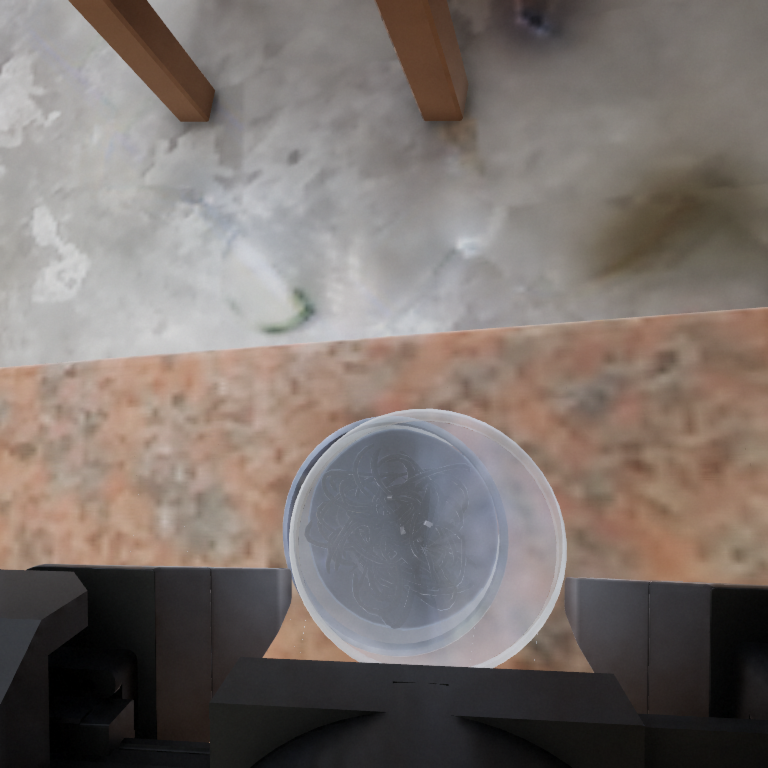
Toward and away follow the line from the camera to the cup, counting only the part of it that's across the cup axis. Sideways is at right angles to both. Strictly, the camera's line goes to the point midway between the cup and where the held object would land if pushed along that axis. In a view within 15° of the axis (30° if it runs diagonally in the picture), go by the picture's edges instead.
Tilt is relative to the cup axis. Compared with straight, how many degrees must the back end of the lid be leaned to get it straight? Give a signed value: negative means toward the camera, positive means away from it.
+3°
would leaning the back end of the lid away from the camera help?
yes
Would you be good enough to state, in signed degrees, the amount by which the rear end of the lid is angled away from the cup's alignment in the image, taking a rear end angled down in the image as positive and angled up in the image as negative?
+15°
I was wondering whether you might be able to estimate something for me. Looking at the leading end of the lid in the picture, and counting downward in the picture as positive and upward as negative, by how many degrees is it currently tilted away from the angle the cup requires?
-15°
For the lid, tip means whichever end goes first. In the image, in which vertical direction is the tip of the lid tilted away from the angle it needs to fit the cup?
Up
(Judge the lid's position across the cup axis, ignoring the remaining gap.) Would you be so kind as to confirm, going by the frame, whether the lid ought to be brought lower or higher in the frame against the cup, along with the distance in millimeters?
Higher, 8.3 mm
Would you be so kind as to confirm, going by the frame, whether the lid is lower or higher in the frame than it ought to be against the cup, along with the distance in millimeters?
Lower, 8.3 mm
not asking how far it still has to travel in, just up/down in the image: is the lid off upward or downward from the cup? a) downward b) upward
a
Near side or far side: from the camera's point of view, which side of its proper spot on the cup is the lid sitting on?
Near side
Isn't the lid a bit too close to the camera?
Yes
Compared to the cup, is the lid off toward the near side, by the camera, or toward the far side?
Toward the near side, 12.8 mm.
